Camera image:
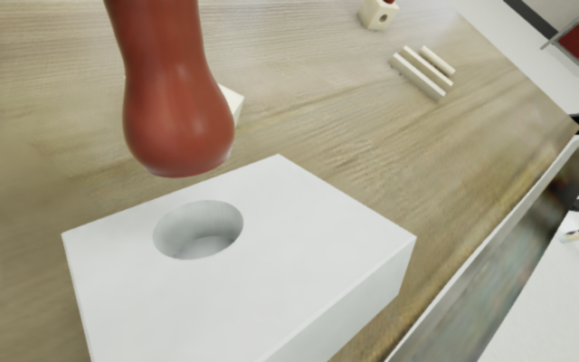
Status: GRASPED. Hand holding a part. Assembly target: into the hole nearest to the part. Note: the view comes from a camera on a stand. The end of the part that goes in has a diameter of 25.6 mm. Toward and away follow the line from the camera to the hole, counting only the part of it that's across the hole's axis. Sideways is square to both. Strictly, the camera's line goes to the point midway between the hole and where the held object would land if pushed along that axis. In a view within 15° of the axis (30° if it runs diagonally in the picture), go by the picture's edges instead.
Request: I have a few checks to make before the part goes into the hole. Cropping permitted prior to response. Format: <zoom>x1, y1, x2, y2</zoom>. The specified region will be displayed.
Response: <zoom>20, 0, 380, 360</zoom>
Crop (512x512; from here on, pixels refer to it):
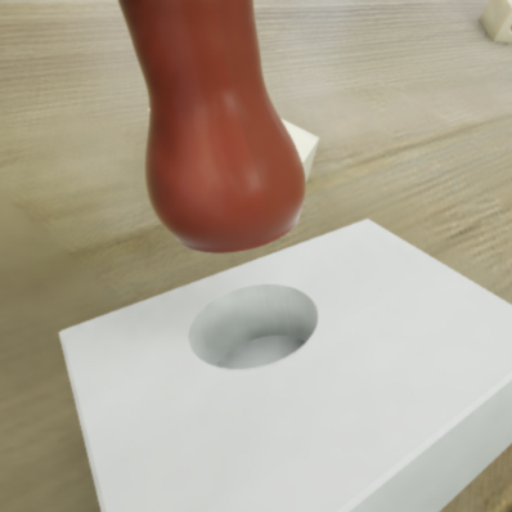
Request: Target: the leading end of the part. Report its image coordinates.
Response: x=239, y=223
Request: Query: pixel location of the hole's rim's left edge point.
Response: x=188, y=337
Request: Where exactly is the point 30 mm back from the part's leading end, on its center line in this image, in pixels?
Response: x=197, y=39
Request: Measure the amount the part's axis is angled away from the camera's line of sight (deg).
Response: 64 deg
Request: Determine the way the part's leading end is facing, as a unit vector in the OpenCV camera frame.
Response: [0.02, 0.84, 0.54]
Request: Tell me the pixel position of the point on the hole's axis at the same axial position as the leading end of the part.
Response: x=234, y=223
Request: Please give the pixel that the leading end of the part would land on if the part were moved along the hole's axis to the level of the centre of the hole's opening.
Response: x=259, y=321
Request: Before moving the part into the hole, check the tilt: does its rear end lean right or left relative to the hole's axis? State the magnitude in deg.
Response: left, 1 deg
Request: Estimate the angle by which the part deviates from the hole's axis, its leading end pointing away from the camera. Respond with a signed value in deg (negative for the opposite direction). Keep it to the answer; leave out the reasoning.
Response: -1
